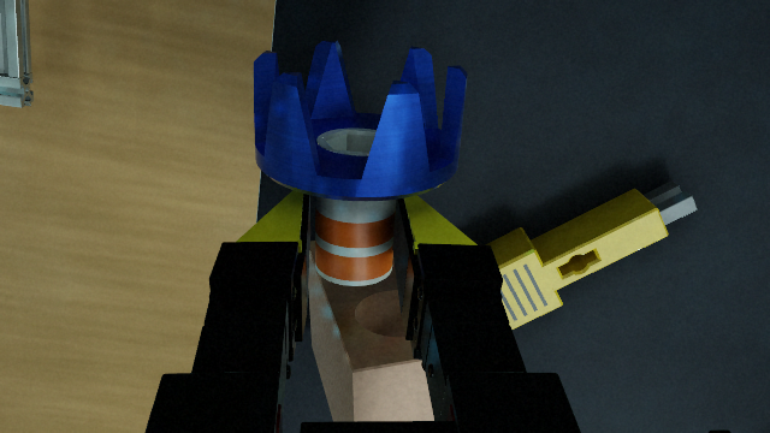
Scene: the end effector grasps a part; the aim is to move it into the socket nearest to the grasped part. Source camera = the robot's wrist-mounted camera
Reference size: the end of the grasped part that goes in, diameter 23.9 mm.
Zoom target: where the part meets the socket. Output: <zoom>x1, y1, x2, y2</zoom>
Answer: <zoom>160, 23, 570, 433</zoom>
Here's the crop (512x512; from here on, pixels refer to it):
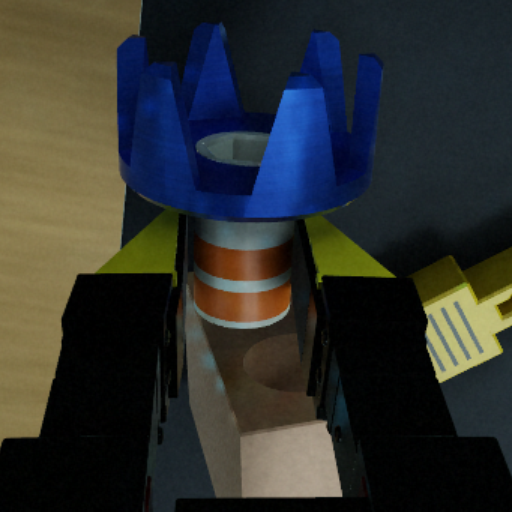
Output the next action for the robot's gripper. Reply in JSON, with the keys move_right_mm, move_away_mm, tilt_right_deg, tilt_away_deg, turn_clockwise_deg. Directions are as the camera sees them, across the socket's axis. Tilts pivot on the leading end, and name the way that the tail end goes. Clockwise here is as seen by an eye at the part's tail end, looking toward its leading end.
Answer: {"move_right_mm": 13.9, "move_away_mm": 1.8, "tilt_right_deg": -3, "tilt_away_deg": 1, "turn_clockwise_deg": 0}
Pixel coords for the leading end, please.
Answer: [241, 304]
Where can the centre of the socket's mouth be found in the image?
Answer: [297, 361]
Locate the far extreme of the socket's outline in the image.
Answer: [295, 333]
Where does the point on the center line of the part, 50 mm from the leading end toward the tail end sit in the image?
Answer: [248, 110]
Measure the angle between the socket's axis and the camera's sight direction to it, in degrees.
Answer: 58°
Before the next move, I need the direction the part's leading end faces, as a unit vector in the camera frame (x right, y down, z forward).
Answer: [-0.05, 0.90, 0.43]
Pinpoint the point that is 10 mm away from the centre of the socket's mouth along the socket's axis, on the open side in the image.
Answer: [297, 327]
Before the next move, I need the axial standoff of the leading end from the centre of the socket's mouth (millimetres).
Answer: 18.0 mm
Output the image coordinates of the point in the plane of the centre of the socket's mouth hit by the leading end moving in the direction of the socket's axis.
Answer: [243, 365]
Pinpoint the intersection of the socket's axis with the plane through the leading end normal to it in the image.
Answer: [297, 300]
